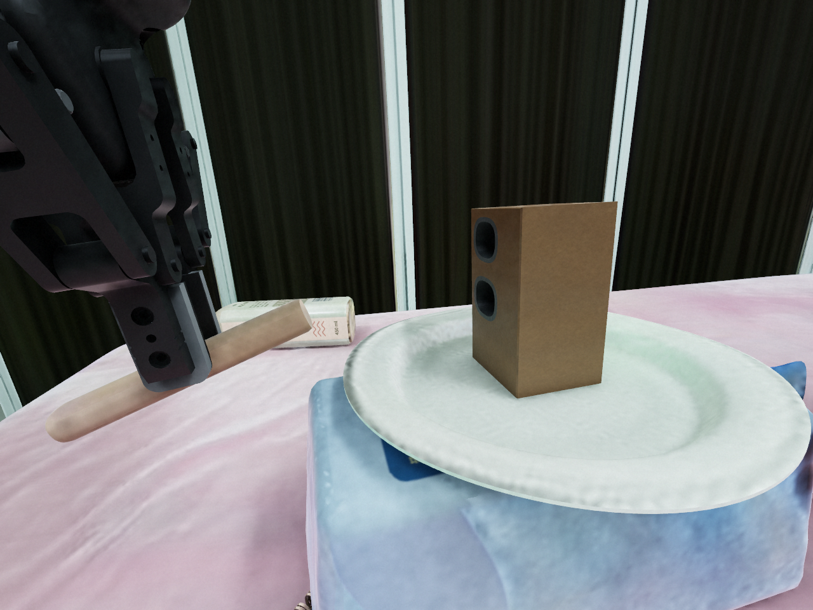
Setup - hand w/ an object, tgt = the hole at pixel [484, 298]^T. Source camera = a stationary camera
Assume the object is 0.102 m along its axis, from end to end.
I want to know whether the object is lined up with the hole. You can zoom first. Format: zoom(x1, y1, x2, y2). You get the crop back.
zoom(150, 60, 590, 500)
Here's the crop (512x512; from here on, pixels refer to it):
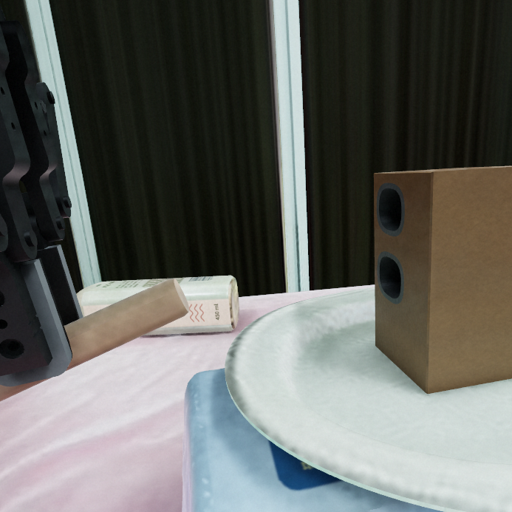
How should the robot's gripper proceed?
Swing the object's back end 18° toward the top of the picture and 4° toward the viewer, pivoting on its leading end. Move the object 2.5 mm toward the bottom of the picture and 11.1 mm away from the viewer. Then slide it straight in.
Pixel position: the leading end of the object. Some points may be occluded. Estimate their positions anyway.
[181, 294]
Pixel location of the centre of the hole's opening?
[389, 277]
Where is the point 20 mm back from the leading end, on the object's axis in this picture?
[129, 318]
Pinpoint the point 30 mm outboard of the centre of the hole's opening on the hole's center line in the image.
[323, 285]
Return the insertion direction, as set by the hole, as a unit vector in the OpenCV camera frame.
[0.97, -0.11, 0.21]
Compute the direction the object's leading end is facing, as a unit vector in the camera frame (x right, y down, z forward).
[0.90, -0.42, 0.13]
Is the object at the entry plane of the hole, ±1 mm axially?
no
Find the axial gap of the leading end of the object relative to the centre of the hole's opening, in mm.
86.9
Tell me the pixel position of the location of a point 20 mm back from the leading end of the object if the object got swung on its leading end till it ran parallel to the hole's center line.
[124, 301]
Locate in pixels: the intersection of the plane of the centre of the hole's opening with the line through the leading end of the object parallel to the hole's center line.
[400, 270]
